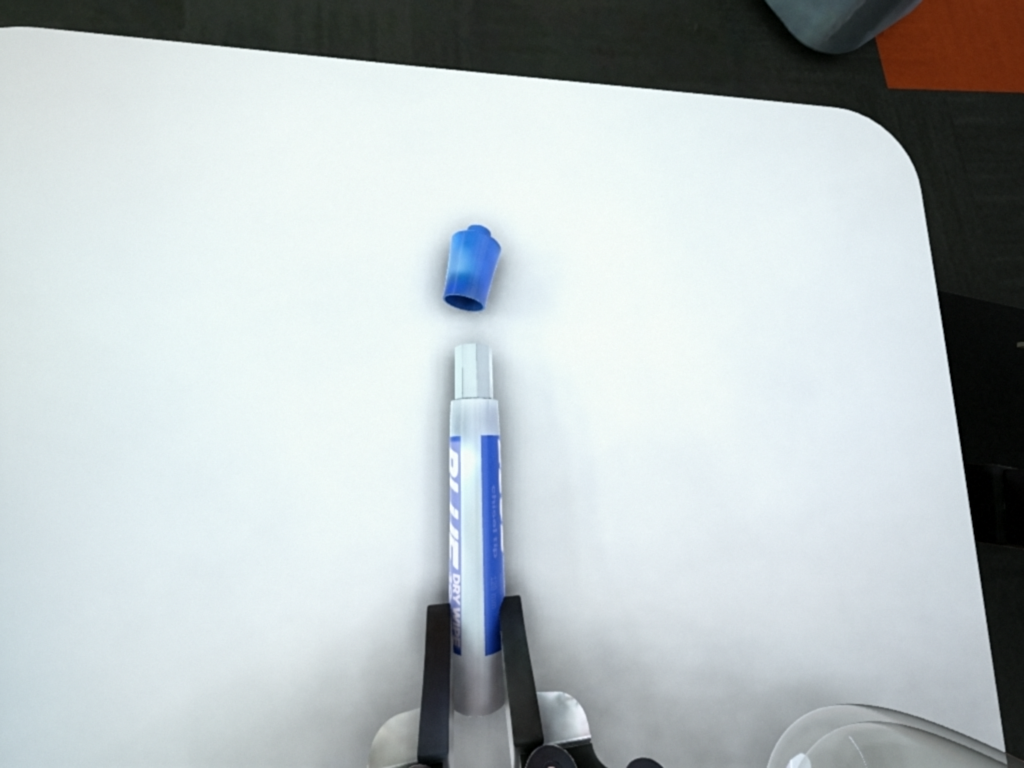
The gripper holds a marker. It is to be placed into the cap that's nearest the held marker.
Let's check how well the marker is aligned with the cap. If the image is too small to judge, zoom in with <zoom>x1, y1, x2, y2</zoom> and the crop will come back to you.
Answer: <zoom>390, 260, 630, 500</zoom>
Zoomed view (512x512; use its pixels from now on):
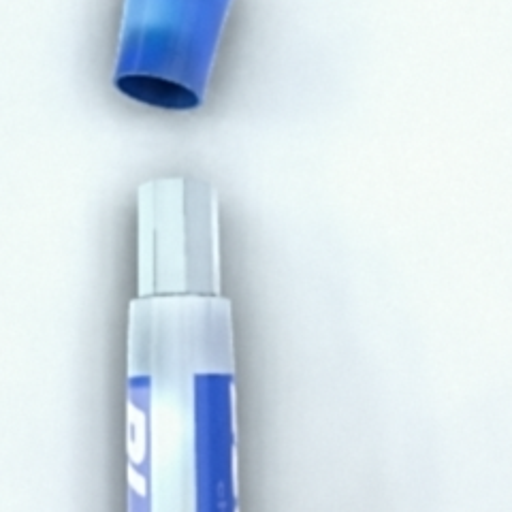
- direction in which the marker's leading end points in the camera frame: [-0.03, -0.99, 0.16]
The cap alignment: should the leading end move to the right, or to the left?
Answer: left
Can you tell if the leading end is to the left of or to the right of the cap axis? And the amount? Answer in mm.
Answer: right, 7 mm
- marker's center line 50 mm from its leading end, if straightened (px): [114, 496]
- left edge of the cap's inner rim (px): [116, 82]
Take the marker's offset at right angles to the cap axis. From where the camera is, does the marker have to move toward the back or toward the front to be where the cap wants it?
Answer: back
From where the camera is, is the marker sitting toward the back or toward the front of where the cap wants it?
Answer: front
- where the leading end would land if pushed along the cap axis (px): [197, 95]
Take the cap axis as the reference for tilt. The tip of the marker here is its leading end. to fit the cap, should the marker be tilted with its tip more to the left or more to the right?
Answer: right
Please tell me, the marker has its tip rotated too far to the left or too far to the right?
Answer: Too far to the left.
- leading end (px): [178, 188]
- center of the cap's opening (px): [157, 92]
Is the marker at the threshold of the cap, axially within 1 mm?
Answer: no
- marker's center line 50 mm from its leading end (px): [182, 501]
